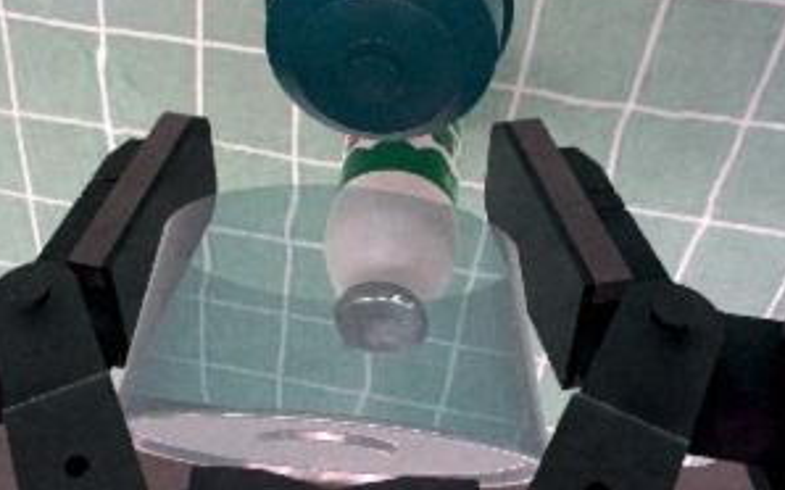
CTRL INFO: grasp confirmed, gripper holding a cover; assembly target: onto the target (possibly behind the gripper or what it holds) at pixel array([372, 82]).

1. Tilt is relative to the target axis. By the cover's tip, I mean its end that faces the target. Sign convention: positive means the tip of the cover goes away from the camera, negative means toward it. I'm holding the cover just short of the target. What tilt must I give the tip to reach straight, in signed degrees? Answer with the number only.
25

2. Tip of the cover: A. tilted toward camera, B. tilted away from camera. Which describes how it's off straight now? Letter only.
A

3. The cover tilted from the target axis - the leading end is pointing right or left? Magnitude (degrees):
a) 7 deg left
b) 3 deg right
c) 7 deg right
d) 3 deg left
a

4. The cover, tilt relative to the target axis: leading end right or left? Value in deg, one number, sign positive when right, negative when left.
-7

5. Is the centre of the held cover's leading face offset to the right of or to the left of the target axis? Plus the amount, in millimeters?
0.5 mm left

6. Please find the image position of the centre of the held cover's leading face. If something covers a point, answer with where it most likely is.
(338, 252)

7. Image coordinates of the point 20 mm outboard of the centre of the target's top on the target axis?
(359, 154)

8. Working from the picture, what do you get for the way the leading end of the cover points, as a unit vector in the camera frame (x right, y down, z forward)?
[0.09, -0.88, 0.47]

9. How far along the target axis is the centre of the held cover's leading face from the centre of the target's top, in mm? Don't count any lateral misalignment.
43.0 mm

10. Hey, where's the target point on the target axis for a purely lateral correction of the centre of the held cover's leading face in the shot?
(340, 261)

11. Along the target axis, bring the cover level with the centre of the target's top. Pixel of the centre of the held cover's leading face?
(371, 74)
